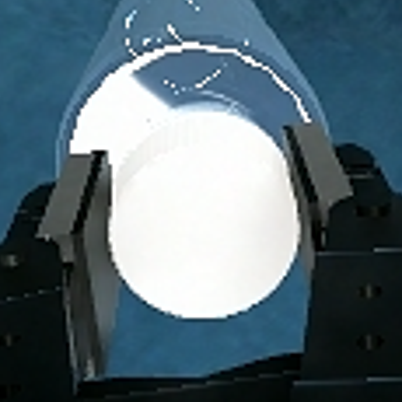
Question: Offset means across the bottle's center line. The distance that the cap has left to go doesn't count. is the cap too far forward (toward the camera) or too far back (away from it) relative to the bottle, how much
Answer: too far forward, 3 mm

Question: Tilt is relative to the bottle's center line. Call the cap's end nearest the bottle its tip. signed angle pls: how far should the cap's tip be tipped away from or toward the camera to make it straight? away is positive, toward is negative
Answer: +6.8°
